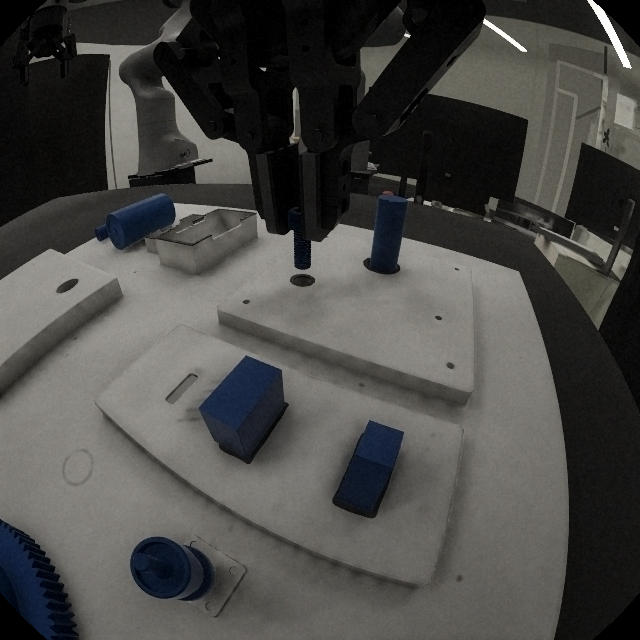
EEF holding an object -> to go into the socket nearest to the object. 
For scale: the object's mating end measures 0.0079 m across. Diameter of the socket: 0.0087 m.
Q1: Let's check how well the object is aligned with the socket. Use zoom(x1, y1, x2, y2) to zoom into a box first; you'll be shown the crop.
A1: zoom(260, 210, 360, 310)
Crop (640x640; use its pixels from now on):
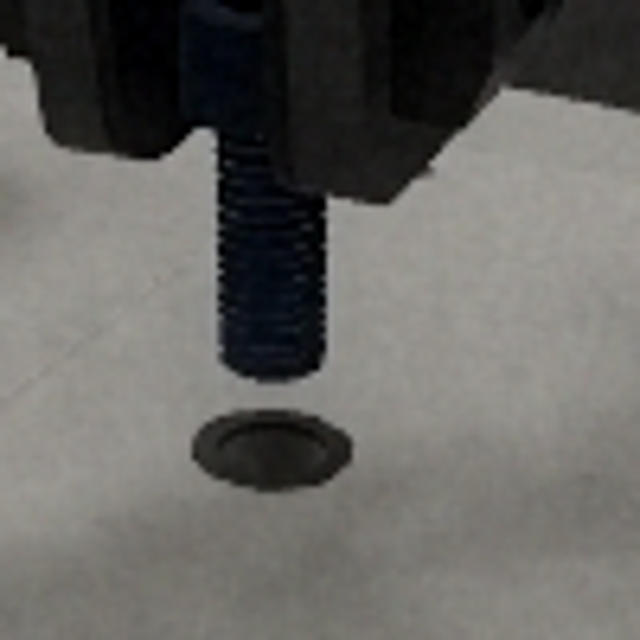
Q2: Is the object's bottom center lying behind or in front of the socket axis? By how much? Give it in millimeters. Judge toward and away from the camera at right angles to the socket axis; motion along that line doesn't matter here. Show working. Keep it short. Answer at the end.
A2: Bottom at (272, 360), socket at (272, 447)
Gap along the axis ≈ 9.8 mm
Pushed straight in, it lands at (271, 473)
Its miss has a component of 25.3 px toward the viewer
Scale that way ≈ 6.46 px/mm
Offset = 25.3 / 6.46 = 3.9 mm
So: In front, 3.9 mm
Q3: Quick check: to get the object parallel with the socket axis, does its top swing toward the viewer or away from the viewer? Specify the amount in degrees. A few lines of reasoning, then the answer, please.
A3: Bottom at (272, 360)
10 mm back along its center line: (271, 238)
If it were straight, that would be at (274, 237)
The difference has a component of 0.9 px toward the viewer
At about 5.49 px/mm, that's 0.9 / 5.49 = 0.2 mm
Its top leans asin(0.2 / 10) = 1° that way, so its bottom points away from the viewer
So: Away, 1 deg
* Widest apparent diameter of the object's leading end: 106 px
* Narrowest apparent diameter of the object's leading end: 50 px
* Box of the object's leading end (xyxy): [219, 336, 325, 386]
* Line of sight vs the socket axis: 60 deg
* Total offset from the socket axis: 3.9 mm
